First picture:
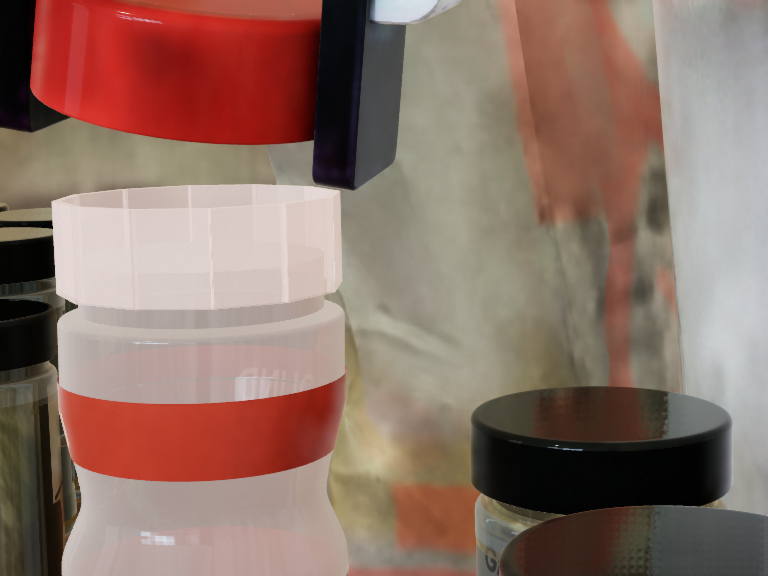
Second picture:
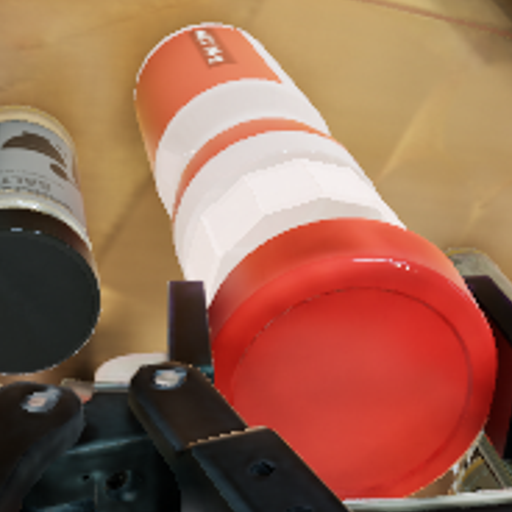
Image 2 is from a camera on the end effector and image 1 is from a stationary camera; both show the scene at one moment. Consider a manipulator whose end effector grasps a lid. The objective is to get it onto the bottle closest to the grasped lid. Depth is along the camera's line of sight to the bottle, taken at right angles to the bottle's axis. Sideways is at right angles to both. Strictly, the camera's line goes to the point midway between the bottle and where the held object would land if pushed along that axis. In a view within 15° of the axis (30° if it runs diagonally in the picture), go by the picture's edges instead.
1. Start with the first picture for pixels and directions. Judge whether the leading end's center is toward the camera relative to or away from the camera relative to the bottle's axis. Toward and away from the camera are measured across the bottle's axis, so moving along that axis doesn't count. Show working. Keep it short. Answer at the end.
The first picture: leading end at (195, 99), bottle at (198, 196)
The second picture: leading end at (339, 347), bottle at (312, 294)
Let g be the gap along the axis, d the offset away from the first picture's camera, and s the offset to the right in the first picture
s ≈ 0.2 mm
In the first picture it looks 16.3 mm out along the axis: 1.0 g + 0.08 d = 16.3
In the second picture it looks 11.6 mm out along the axis: 0.62 g + 0.78 d - 0.04 s = 11.6
Solving: g = 16.1 mm, d = 2.1 mm
=> away
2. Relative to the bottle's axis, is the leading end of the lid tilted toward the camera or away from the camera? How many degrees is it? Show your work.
If it were straight, the lid would be seen about 89° from end-on
It's seen about 76° from end-on
Its tail end leans 89 - 76 = 13° toward the camera, so its leading end points away from the camera
=> 13° away
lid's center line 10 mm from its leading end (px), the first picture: (200, 41)
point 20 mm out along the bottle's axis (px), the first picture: (193, 76)
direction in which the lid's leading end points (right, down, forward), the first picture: [-0.13, 0.93, 0.35]
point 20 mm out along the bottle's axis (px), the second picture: (343, 351)
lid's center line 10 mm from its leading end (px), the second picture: (346, 372)
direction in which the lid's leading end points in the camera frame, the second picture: [0.02, -0.34, 0.94]
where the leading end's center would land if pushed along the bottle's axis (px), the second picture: (314, 301)
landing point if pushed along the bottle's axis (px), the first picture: (199, 195)
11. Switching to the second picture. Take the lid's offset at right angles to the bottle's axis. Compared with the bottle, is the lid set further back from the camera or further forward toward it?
Further back
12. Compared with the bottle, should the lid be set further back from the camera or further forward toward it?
Further forward
